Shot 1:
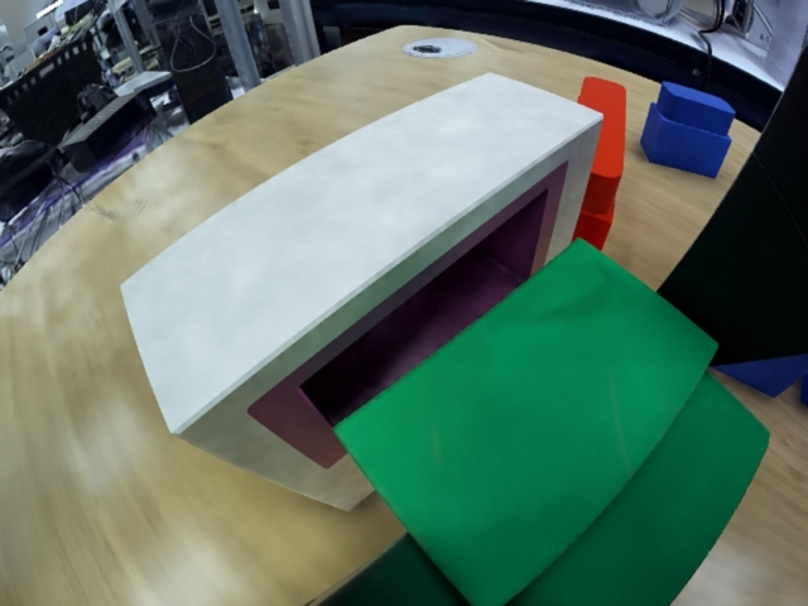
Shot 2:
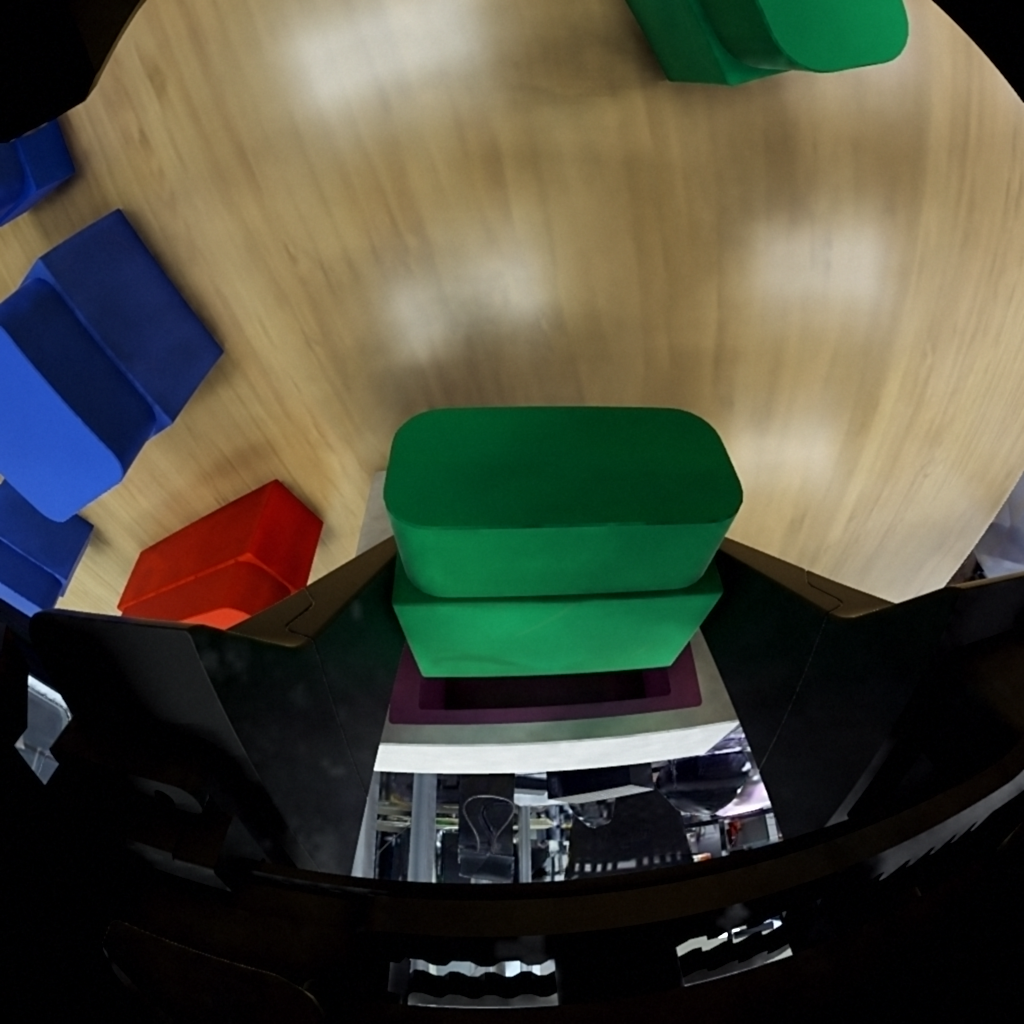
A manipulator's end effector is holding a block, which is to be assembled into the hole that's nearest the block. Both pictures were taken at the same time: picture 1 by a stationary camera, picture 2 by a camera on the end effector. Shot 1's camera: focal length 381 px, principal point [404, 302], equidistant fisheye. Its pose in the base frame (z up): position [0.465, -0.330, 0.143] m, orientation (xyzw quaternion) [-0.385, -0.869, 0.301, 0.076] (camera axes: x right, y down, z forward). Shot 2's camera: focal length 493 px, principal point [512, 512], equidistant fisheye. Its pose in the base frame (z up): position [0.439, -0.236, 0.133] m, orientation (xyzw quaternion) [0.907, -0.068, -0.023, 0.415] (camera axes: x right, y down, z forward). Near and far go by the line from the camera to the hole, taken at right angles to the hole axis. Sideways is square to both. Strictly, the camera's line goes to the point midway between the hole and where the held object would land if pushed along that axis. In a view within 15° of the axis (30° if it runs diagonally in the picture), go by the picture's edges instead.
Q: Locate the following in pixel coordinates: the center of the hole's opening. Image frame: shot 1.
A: [448, 320]
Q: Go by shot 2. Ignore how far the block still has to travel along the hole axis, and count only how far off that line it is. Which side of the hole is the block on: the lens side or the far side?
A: the far side
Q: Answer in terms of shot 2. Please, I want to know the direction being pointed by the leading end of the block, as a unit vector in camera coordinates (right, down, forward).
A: [-0.01, 0.63, 0.78]
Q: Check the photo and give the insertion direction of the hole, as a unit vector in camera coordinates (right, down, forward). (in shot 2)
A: [0.08, 0.65, 0.75]
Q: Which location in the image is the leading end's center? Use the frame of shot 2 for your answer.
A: [545, 618]
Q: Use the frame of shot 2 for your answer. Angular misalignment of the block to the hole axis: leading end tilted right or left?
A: Left
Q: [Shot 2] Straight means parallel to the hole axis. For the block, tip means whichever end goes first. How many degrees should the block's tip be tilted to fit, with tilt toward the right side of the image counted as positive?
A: 4.8°
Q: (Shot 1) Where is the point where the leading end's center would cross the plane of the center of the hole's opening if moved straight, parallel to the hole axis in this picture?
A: [444, 332]
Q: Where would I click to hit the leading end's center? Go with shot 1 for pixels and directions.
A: [475, 359]
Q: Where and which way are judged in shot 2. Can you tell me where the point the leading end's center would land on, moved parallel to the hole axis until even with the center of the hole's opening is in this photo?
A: [546, 634]
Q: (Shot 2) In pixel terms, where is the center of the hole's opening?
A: [541, 646]
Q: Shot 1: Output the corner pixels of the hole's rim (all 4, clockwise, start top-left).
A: [295, 388], [549, 186], [528, 283], [347, 445]
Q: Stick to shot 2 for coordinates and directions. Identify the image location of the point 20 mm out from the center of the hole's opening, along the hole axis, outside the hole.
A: [539, 611]
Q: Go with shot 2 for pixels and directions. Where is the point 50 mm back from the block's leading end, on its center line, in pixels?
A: [563, 491]
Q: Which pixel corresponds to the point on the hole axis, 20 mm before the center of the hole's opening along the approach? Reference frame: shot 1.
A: [520, 379]
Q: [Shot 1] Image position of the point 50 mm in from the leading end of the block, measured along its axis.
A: [647, 526]
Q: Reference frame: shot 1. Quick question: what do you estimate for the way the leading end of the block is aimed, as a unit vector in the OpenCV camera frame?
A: [-0.60, -0.59, 0.54]
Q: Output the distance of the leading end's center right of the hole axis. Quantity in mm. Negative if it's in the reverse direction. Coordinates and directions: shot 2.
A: +1
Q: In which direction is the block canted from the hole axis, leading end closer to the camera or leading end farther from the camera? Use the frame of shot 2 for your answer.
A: Farther
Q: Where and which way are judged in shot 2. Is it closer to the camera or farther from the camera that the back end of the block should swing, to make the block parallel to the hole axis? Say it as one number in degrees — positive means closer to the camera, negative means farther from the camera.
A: -1.8
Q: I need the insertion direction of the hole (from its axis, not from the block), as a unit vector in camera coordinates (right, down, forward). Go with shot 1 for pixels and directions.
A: [-0.67, -0.56, 0.49]
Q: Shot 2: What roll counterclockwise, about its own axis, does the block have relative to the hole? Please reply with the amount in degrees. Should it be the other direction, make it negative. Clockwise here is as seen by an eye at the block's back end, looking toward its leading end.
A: +0.8
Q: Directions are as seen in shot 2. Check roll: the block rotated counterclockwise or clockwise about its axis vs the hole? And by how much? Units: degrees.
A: Counterclockwise, 0.8°
